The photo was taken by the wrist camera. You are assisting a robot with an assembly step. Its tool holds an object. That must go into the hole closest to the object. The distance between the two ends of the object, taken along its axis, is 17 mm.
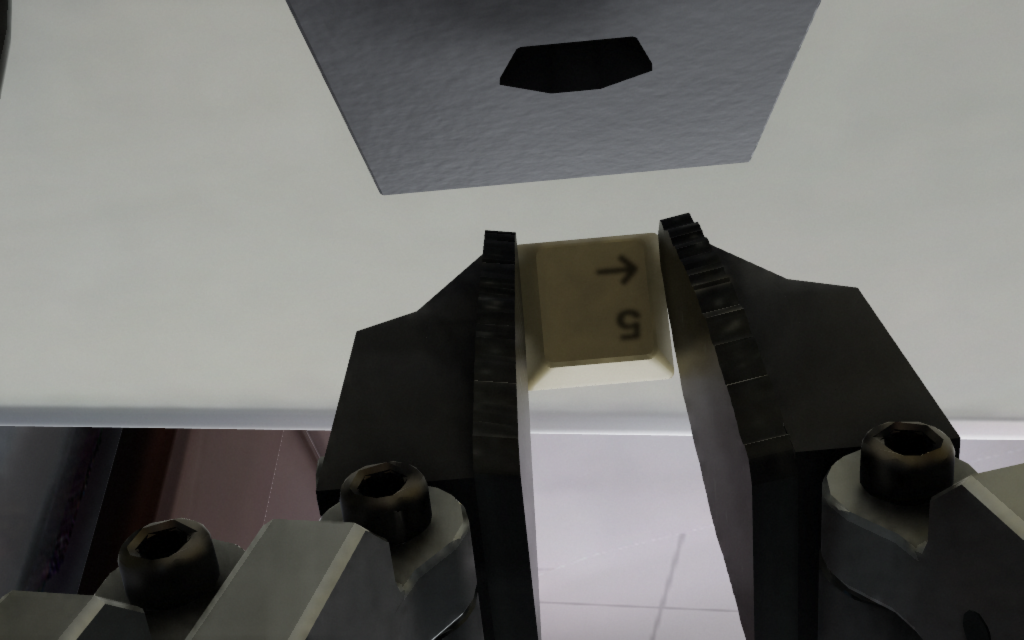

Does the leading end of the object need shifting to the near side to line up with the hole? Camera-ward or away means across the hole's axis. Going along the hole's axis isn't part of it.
no
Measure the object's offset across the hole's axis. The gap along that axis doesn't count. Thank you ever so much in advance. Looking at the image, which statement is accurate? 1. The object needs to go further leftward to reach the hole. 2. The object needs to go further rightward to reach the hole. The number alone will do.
2
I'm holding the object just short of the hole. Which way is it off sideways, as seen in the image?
Left.
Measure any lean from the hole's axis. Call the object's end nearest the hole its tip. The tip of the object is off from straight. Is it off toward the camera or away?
away
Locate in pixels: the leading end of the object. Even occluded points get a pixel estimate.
(585, 234)
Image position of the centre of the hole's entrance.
(576, 67)
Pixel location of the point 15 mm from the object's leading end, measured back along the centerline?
(597, 362)
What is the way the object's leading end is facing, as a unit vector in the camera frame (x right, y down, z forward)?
[-0.08, -0.96, 0.27]
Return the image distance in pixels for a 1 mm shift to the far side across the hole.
3.4
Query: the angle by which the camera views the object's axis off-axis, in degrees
71 degrees
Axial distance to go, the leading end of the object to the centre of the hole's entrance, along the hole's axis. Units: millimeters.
21 mm
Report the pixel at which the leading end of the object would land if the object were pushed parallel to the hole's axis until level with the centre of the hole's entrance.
(569, 66)
